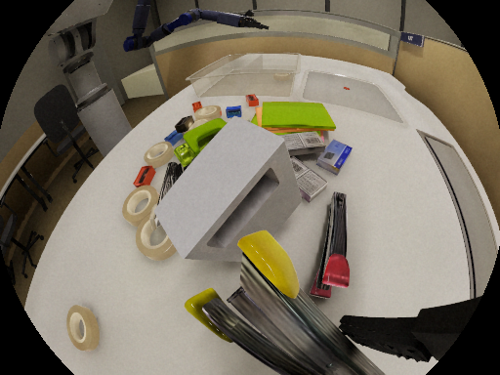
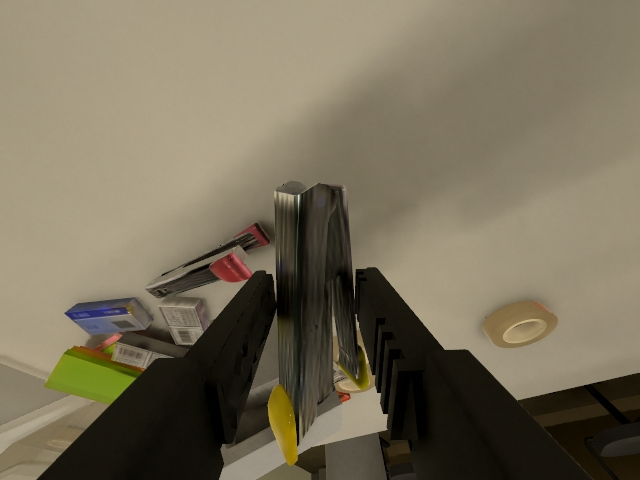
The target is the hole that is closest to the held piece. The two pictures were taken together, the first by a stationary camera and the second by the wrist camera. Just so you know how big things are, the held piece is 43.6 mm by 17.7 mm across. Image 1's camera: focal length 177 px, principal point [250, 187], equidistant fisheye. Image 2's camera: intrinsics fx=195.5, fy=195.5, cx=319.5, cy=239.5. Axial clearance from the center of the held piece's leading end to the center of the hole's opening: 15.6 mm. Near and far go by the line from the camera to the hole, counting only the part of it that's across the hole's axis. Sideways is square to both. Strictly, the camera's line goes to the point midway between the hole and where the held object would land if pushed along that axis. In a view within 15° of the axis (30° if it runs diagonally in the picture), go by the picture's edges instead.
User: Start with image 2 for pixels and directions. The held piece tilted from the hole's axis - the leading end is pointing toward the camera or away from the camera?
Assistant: Toward
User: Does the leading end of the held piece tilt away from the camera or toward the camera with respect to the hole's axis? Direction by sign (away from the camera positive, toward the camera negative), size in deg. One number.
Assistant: -8.0
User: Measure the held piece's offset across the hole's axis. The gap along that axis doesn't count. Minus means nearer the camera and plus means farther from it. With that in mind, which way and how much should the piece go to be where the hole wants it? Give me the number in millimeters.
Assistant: +15 mm
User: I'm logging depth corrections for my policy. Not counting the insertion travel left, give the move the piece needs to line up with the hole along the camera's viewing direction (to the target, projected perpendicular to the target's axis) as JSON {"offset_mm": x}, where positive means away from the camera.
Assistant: {"offset_mm": 15}
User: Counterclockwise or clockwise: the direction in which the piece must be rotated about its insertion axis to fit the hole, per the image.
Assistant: clockwise
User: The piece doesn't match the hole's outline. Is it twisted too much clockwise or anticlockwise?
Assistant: anticlockwise
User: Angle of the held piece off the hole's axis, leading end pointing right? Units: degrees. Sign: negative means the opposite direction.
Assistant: -3.1
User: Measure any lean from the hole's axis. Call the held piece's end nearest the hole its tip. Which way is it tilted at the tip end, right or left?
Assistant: left
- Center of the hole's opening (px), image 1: [245, 212]
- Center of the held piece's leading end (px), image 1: [219, 270]
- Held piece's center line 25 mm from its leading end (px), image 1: [267, 320]
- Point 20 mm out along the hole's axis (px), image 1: [277, 240]
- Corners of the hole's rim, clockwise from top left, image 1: [271, 165], [280, 183], [224, 249], [203, 245]
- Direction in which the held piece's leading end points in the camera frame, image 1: [-0.68, -0.62, 0.39]
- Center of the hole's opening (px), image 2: [272, 401]
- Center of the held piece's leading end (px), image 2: [322, 401]
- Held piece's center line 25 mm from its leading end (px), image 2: [320, 361]
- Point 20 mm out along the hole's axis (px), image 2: [265, 381]
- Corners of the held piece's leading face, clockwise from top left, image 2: [267, 420], [345, 358], [371, 386], [288, 470]
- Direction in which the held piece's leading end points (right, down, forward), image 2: [0.04, 0.93, 0.37]
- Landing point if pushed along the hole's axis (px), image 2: [323, 416]
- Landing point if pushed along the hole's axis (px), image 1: [196, 242]
